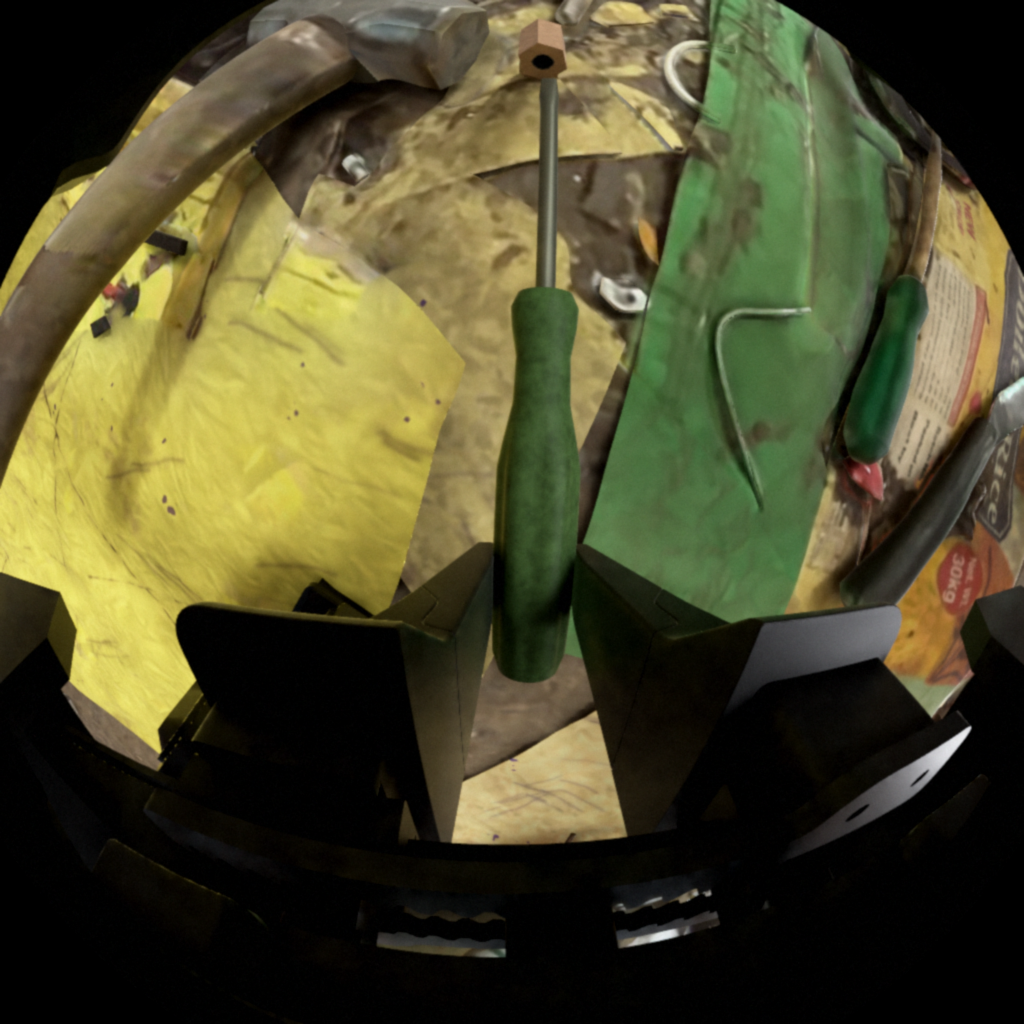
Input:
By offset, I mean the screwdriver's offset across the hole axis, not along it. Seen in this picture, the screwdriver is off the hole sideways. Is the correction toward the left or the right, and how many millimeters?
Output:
Toward the left, 1.8 mm

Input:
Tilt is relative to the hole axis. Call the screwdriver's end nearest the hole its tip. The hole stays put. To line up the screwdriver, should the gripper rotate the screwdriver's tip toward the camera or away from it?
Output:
Rotate the tip 18° away from the camera.

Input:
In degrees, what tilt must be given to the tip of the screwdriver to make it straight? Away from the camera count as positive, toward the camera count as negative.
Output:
+18°

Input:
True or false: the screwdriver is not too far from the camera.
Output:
True

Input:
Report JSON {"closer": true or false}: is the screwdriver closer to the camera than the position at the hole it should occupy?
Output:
{"closer": true}

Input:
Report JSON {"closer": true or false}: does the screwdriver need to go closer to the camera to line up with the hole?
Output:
{"closer": false}
